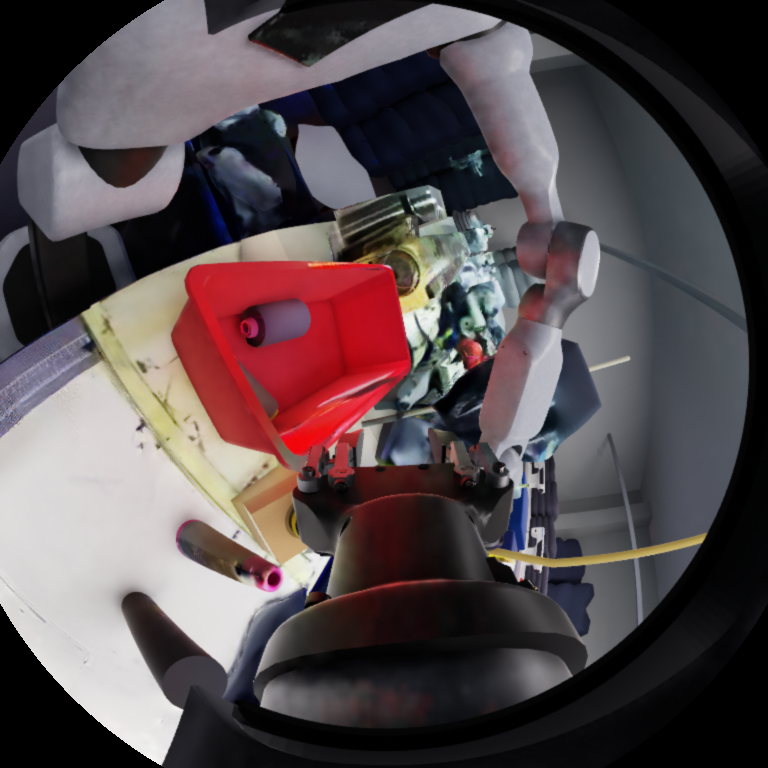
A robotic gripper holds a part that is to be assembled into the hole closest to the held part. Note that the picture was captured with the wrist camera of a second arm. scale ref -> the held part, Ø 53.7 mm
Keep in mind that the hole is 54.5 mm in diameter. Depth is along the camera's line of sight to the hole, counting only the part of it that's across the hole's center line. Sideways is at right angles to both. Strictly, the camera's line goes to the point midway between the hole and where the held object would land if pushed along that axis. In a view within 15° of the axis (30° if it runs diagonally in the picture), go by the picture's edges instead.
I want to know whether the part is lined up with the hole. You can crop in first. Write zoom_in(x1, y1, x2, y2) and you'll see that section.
zoom_in(240, 460, 340, 560)
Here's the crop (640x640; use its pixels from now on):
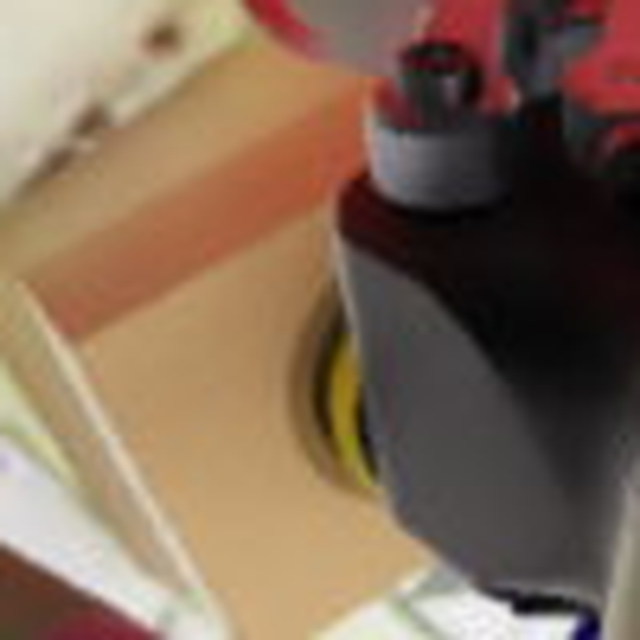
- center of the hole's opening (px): x=428, y=368
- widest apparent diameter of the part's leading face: 252 px
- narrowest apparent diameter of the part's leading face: 206 px
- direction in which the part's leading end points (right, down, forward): [-0.73, 0.04, 0.68]
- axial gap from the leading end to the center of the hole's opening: 7.0 mm
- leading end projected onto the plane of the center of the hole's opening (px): x=426, y=370
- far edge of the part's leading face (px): x=521, y=446
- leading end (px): x=442, y=384

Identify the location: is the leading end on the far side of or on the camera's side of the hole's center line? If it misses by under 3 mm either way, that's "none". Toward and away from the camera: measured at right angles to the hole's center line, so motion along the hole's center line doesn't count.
none
